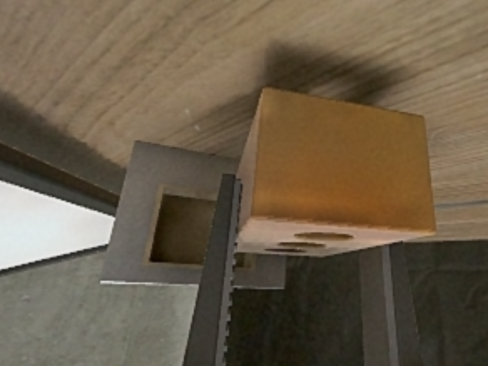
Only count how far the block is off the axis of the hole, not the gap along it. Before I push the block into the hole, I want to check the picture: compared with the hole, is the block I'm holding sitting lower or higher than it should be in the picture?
higher
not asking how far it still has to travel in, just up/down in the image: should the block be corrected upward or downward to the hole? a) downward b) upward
a
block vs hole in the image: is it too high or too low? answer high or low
high
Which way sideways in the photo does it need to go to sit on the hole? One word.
left
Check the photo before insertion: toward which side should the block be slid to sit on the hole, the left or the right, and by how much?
The left, 32 mm
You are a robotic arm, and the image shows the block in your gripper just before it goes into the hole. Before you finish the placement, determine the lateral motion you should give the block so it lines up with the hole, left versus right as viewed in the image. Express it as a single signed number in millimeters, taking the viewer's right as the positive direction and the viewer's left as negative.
-32 mm
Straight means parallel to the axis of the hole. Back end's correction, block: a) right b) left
a
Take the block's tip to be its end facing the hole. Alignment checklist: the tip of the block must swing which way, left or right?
left
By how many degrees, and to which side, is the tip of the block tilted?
8° to the right
